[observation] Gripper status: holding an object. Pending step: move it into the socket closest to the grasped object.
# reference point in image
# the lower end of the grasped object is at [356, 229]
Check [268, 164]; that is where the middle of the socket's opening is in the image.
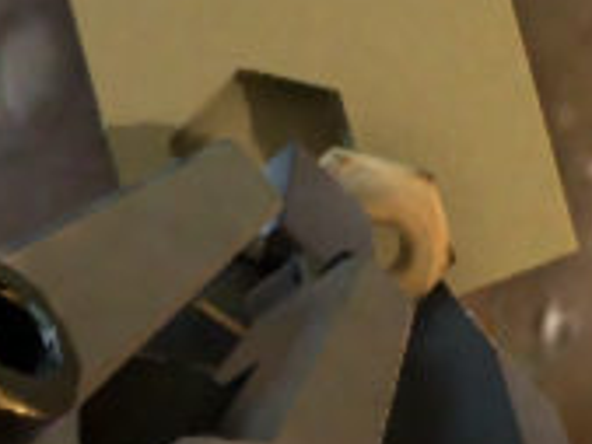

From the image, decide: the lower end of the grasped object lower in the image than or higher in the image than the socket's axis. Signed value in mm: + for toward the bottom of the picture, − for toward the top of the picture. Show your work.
Leading end at [356, 229], socket at [268, 164]
Gap along the axis ≈ 8.6 mm
Pushed straight in, it lands at [345, 221]
Its miss has a component of 58.7 px toward the bottom of the picture
Scale that way ≈ 5.99 px/mm
Offset = 58.7 / 5.99 = 9.8 mm
Answer: 9.8
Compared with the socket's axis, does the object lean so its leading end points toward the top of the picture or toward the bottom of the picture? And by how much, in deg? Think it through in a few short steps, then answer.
Leading end at [356, 229]
10 mm back along its center line: [368, 243]
If it were straight, that would be at [370, 240]
The difference has a component of 3.1 px toward the bottom of the picture
At about 6.61 px/mm, that's 3.1 / 6.61 = 0.5 mm
Its rear end leans asin(0.5 / 10) = 3° that way, so its leading end points toward the top of the picture
Answer: up, 3 deg
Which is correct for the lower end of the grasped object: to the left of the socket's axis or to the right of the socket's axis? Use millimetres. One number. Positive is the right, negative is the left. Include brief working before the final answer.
Leading end at [356, 229], socket at [268, 164]
Gap along the axis ≈ 8.6 mm
Pushed straight in, it lands at [345, 221]
Its miss has a component of 76.4 px to the right
Scale that way ≈ 6.0 px/mm
Offset = 76.4 / 6.0 = 12.7 mm
Answer: 12.7
